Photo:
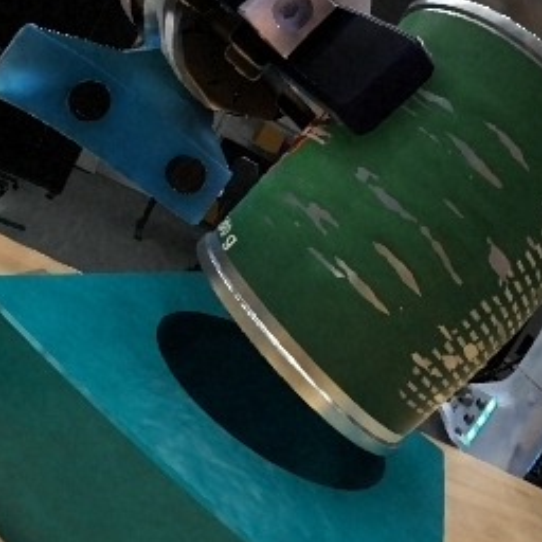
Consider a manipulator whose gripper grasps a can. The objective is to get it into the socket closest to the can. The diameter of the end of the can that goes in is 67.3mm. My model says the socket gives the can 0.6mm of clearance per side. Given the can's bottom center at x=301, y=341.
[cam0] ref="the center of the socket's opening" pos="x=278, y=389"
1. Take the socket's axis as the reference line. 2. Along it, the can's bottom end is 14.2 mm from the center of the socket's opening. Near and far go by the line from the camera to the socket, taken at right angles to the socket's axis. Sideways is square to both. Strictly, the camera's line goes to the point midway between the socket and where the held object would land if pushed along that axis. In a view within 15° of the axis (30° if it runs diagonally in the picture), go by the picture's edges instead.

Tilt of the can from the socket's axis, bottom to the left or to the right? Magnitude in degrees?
left, 13 degrees
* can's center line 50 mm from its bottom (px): x=449, y=187
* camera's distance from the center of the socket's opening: 12.5 cm
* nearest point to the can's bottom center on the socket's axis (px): x=309, y=343
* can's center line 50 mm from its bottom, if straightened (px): x=412, y=155
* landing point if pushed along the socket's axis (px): x=268, y=388
